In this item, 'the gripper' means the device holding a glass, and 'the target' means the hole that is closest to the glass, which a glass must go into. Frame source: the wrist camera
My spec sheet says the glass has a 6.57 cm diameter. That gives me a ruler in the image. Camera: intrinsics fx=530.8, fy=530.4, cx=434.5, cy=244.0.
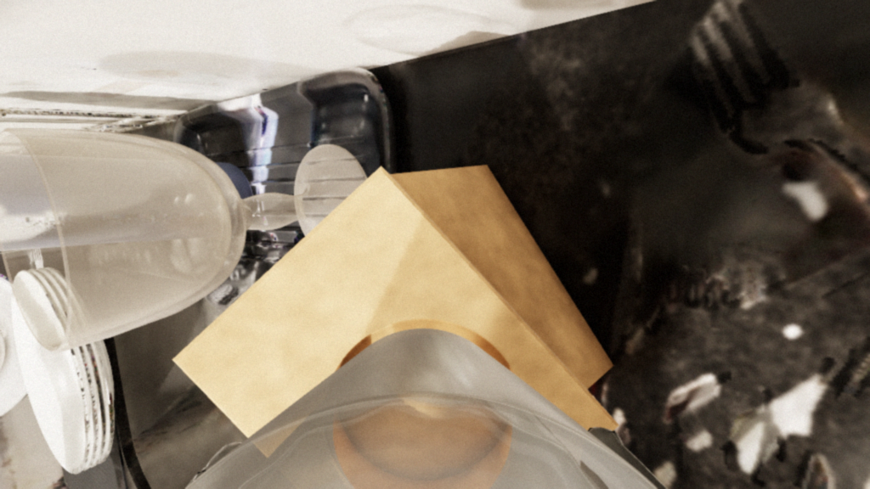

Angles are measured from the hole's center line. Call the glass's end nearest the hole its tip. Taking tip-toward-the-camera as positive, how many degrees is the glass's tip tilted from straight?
-11 degrees
